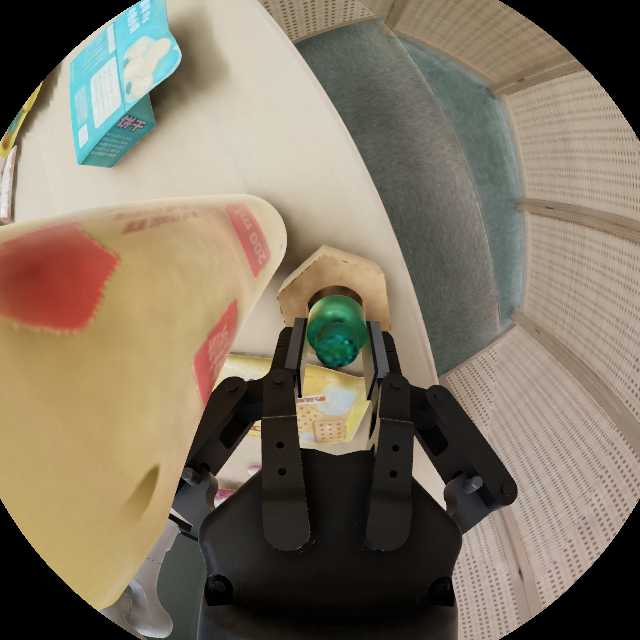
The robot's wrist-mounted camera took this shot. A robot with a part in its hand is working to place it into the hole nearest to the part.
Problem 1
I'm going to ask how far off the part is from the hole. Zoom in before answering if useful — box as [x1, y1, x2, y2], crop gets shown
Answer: [280, 270, 410, 400]
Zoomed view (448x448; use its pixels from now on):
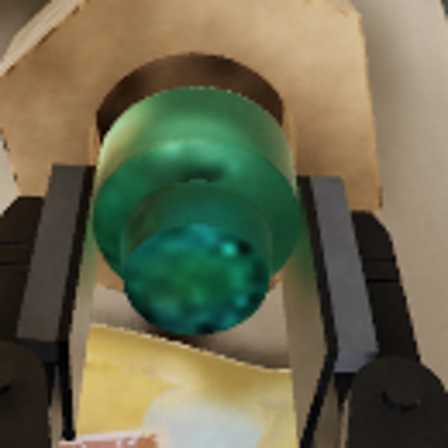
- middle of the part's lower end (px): [196, 168]
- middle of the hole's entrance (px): [192, 152]
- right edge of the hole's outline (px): [296, 144]
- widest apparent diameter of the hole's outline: 207 px
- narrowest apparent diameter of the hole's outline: 188 px
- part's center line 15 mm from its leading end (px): [195, 224]
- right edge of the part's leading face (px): [293, 163]
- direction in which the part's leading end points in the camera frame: [0.06, -0.56, 0.83]
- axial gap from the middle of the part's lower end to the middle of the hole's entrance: 10.4 mm
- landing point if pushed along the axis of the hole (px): [194, 142]
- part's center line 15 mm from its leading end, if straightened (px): [199, 213]
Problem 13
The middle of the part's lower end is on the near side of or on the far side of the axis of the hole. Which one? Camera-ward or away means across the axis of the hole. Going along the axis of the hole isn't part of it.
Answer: near side
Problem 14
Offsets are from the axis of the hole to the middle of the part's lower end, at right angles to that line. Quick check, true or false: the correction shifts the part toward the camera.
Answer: False
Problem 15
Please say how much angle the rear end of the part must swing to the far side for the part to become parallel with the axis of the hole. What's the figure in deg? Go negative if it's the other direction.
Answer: -8
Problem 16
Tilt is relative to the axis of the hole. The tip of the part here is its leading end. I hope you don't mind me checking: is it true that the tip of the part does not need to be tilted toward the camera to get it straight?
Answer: Yes
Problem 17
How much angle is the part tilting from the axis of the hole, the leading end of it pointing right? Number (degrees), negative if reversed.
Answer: 3
